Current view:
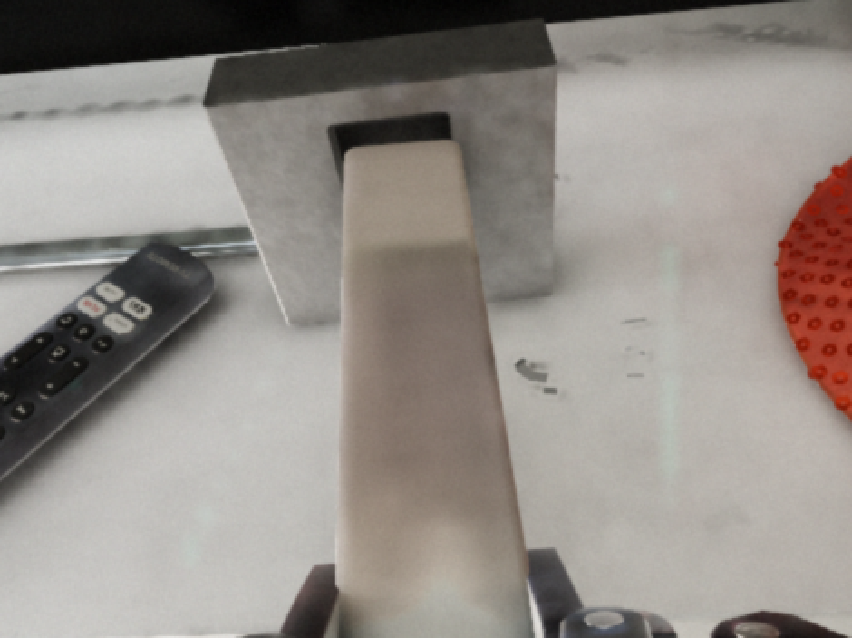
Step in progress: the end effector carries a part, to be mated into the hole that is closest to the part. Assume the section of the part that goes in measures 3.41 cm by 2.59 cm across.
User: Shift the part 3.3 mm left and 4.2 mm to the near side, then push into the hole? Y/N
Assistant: No. Roll the part 3 deg counterclockwise, as seen from its tail end. Then make that move, and guide it straight in.
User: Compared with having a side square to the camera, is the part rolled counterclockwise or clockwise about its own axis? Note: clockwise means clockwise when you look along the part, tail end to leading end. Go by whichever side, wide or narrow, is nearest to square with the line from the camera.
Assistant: Counterclockwise
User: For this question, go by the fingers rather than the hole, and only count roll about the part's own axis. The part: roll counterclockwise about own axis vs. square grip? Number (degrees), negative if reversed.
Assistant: 0
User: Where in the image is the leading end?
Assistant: (405, 177)
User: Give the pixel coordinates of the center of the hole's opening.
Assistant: (394, 158)
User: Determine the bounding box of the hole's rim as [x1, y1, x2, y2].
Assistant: [325, 110, 457, 201]
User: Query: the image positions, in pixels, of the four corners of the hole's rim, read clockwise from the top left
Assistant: (325, 125), (448, 110), (457, 188), (344, 201)
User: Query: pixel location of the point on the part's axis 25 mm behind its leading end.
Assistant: (408, 229)
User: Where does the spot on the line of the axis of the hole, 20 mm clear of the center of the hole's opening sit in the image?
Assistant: (395, 199)
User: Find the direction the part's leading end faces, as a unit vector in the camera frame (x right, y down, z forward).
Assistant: [-0.07, -0.74, 0.67]
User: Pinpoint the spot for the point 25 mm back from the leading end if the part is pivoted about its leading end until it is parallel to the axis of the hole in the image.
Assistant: (407, 231)
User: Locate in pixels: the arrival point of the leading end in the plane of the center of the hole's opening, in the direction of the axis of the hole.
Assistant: (405, 169)
